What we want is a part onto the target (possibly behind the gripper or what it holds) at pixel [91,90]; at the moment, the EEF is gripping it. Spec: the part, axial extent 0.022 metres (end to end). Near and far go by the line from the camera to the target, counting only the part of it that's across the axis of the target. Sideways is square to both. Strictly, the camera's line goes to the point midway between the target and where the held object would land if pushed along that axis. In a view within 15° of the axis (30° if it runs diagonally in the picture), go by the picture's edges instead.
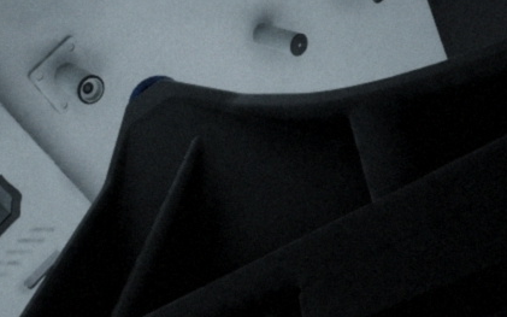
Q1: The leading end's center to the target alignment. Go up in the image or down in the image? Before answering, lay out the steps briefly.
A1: Leading end at (155, 102), target at (91, 90)
Gap along the axis ≈ 28.5 mm
Pushed straight on, it lands at (99, 73)
Its miss has a component of 18.3 px up in the image
Scale that way ≈ 3.62 px/mm
Offset = 18.3 / 3.62 = 5.1 mm
=> down
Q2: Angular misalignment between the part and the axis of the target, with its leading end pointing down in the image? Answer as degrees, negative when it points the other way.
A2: -11
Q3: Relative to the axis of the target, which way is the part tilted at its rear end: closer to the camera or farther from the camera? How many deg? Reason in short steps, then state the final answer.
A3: Leading end at (155, 102)
10 mm back along its center line: (169, 118)
If it were straight, that would be at (179, 114)
The difference has a component of 5.6 px closer to the camera
At about 3.35 px/mm, that's 5.6 / 3.35 = 1.7 mm
Its rear end leans asin(1.7 / 10) = 10° that way, so its leading end points farther from the camera
=> closer, 10°
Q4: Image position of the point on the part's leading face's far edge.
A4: (177, 115)
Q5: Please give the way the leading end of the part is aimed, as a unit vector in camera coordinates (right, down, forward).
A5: [-0.30, -0.38, 0.87]
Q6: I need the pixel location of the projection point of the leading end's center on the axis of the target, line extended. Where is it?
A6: (146, 121)
